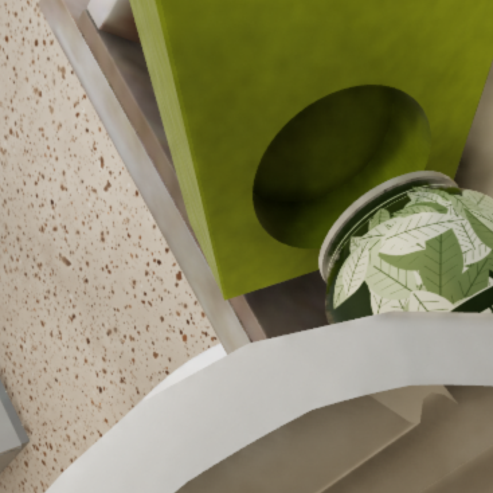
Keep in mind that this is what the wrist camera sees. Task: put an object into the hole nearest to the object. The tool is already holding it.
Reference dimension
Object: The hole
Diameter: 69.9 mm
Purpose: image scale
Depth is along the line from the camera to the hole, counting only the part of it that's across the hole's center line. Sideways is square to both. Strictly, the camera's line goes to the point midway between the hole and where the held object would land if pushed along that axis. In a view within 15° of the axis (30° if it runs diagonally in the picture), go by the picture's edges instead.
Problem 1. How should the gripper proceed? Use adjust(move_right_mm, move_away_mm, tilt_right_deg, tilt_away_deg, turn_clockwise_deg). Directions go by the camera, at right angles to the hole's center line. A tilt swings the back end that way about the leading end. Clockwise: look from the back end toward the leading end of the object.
adjust(-0.8, -4.2, 0, -1, 0)
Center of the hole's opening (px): [347, 178]
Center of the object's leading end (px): [390, 234]
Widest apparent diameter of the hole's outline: 199 px
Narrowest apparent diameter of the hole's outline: 138 px
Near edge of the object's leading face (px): [361, 193]
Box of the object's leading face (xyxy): [318, 169, 457, 288]
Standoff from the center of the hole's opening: 27.5 mm
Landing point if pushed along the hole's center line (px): [353, 183]
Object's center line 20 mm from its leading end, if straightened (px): [421, 277]
